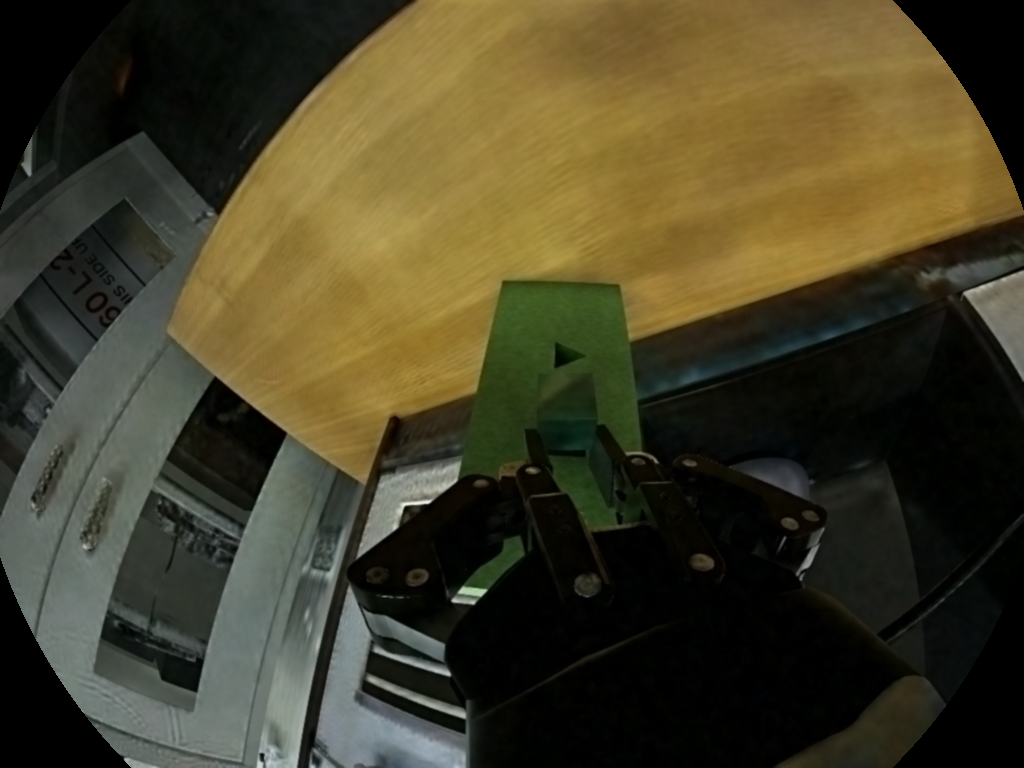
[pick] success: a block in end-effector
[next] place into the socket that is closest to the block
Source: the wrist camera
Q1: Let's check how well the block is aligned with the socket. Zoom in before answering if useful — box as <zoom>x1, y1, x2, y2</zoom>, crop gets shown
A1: <zoom>480, 380, 630, 530</zoom>
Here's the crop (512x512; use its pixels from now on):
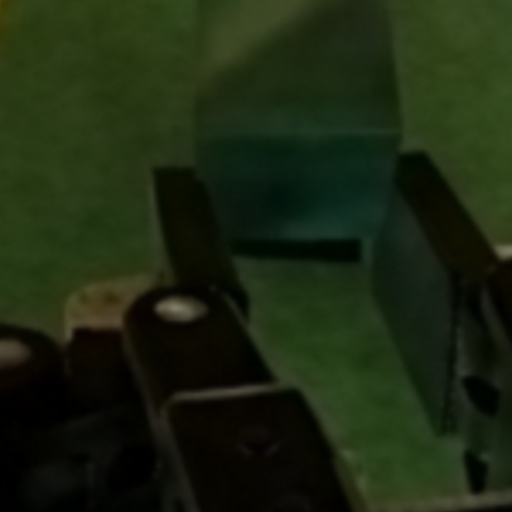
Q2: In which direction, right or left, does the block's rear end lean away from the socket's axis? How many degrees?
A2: 0 degrees
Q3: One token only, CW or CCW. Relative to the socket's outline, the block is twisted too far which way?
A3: CCW
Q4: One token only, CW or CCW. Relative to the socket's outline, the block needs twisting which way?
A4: CW
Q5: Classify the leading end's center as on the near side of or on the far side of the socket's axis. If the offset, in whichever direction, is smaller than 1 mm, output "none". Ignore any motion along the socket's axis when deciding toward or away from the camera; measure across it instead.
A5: Near side
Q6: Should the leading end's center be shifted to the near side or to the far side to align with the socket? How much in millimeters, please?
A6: 8.6 mm to the far side
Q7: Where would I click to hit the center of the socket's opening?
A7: (282, 181)
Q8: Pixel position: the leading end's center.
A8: (286, 163)
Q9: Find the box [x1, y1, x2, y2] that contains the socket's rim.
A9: [186, 105, 370, 263]
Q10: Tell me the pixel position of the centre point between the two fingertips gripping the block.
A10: (285, 226)
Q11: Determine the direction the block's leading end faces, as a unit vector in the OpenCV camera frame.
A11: [0.07, 0.65, 0.76]
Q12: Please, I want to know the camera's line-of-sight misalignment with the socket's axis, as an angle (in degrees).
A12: 33
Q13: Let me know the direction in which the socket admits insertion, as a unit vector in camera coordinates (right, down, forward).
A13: [0.07, 0.64, 0.76]
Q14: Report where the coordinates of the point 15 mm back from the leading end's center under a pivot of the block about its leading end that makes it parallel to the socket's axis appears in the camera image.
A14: (291, 100)
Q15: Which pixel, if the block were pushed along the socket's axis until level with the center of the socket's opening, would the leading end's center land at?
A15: (281, 229)
